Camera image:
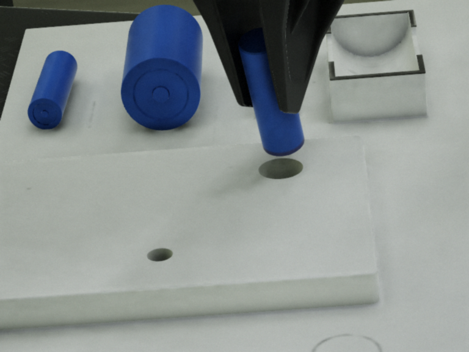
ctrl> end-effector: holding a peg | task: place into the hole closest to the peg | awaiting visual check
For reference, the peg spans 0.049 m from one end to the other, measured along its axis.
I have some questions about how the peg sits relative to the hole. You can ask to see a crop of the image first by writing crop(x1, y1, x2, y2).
crop(200, 10, 440, 250)
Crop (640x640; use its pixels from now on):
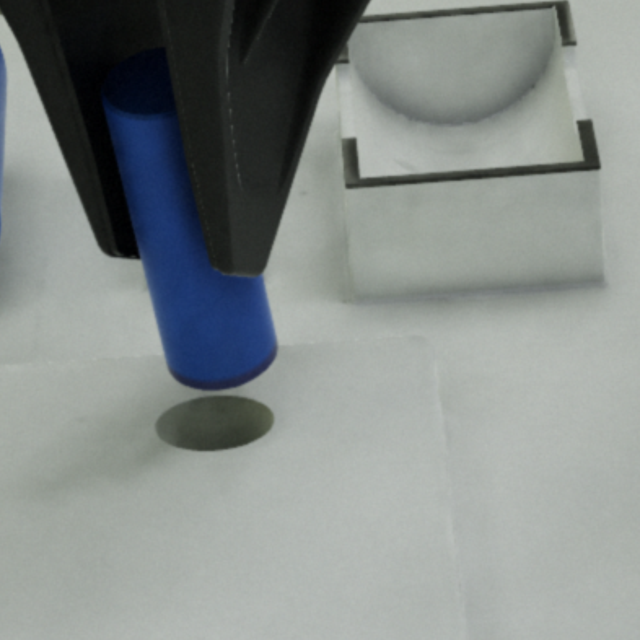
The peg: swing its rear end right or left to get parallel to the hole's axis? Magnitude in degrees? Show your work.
Lower end at [222, 355]
30 mm back along its center line: [185, 191]
If it were straight, that would be at [206, 163]
The difference has a component of 23.2 px left
At about 7.22 px/mm, that's 23.2 / 7.22 = 3.2 mm
Its rear end leans asin(3.2 / 30) = 6° that way, so its lower end points right
Answer: 6° right
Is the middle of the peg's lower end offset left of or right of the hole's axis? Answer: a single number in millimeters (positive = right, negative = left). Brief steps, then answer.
Lower end at [222, 355], hole at [214, 422]
Gap along the axis ≈ 9.0 mm
Pushed straight in, it lands at [227, 411]
Its miss has a component of 13.9 px right
Scale that way ≈ 7.02 px/mm
Offset = 13.9 / 7.02 = 2.0 mm
Answer: 2.0
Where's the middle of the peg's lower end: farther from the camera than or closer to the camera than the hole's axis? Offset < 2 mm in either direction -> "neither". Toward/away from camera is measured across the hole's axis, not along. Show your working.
Lower end at [222, 355], hole at [214, 422]
Gap along the axis ≈ 9.0 mm
Pushed straight in, it lands at [227, 411]
Its miss has a component of 9.5 px farther from the camera
Scale that way ≈ 3.21 px/mm
Offset = 9.5 / 3.21 = 3.0 mm
Answer: farther
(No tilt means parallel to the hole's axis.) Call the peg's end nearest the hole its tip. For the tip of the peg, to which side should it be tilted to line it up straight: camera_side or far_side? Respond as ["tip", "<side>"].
["tip", "camera_side"]
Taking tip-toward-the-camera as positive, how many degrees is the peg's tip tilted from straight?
-13 degrees
